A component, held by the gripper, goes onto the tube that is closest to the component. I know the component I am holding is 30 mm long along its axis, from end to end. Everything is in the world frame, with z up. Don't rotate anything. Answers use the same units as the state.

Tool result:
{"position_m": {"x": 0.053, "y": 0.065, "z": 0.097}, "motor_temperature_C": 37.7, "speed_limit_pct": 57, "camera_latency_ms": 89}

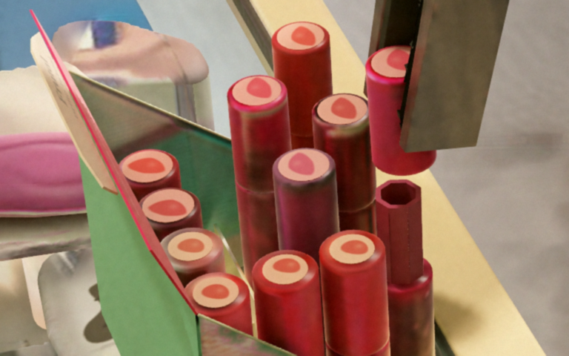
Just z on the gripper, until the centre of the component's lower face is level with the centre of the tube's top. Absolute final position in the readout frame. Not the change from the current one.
{"x": 0.053, "y": 0.065, "z": 0.085}
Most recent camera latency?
89 ms
